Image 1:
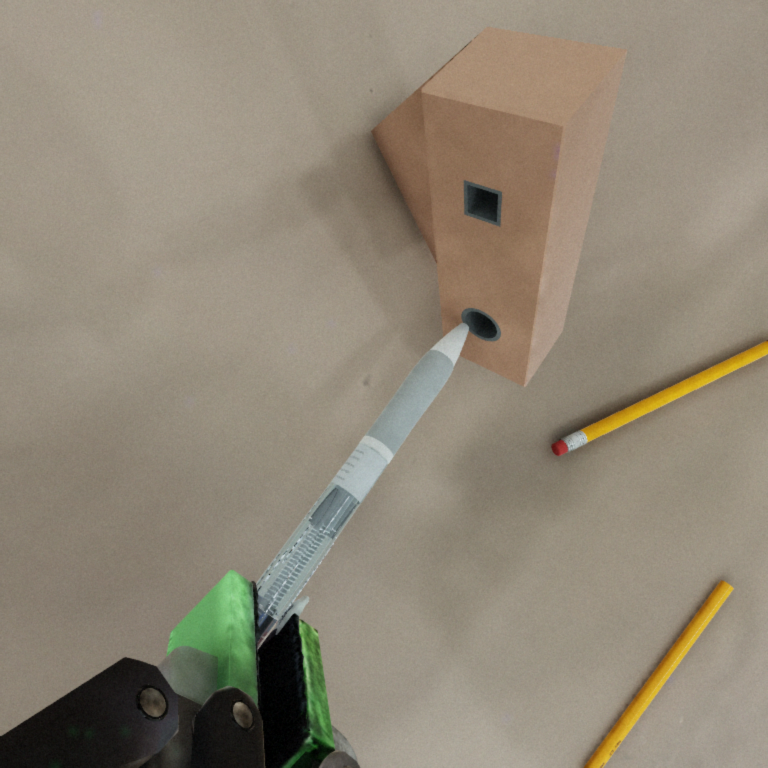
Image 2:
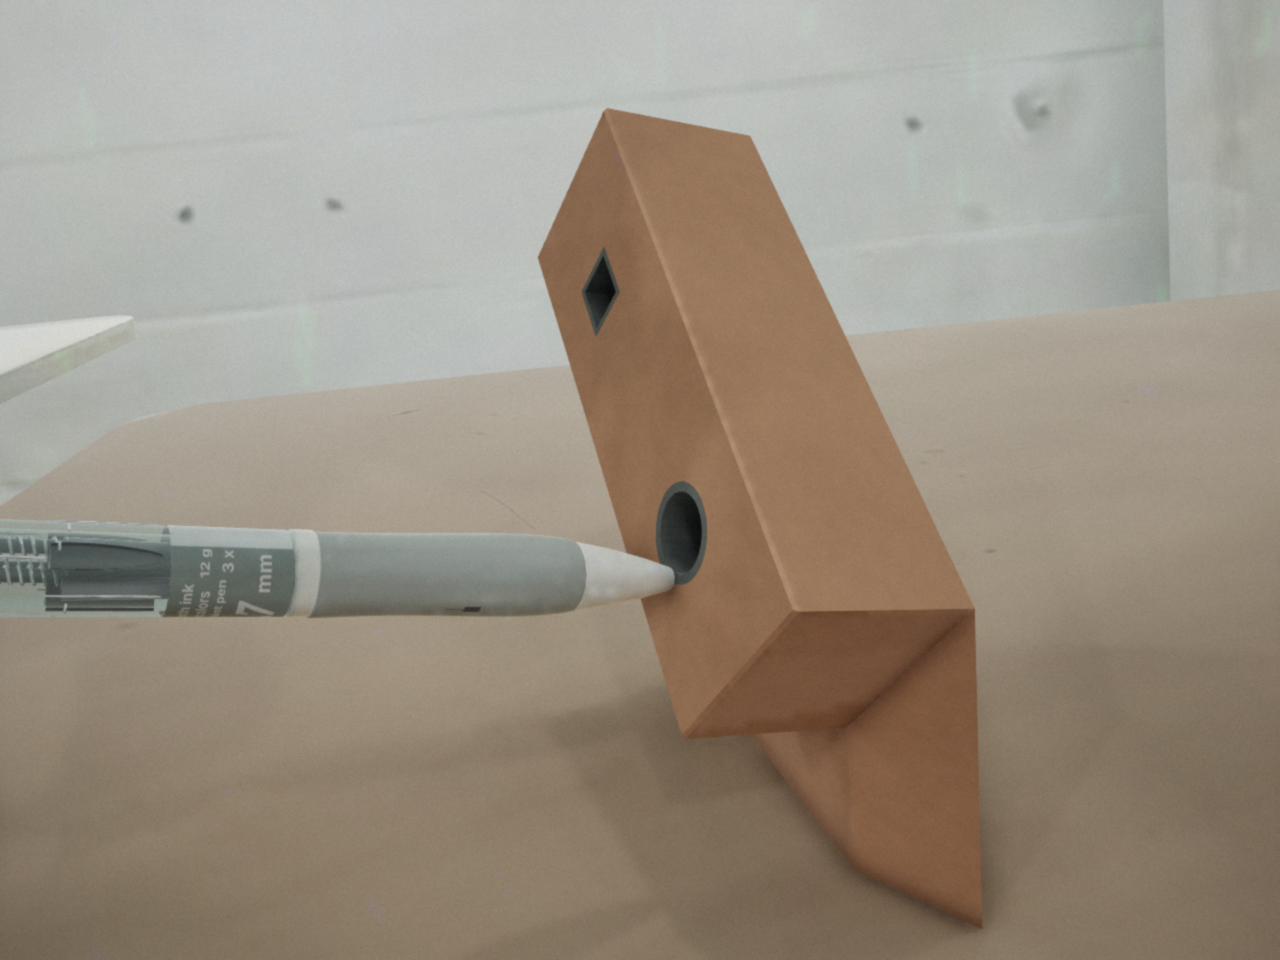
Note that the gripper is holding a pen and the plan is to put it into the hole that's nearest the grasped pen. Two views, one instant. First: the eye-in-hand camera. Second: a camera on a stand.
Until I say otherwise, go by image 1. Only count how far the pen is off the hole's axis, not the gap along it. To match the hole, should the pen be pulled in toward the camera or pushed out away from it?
Pulled in

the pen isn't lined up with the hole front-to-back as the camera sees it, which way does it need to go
forward, toward the camera

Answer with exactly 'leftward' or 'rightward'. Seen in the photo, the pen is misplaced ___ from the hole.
leftward

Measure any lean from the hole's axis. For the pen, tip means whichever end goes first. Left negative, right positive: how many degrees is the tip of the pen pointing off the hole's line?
-2°

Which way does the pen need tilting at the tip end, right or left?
Right
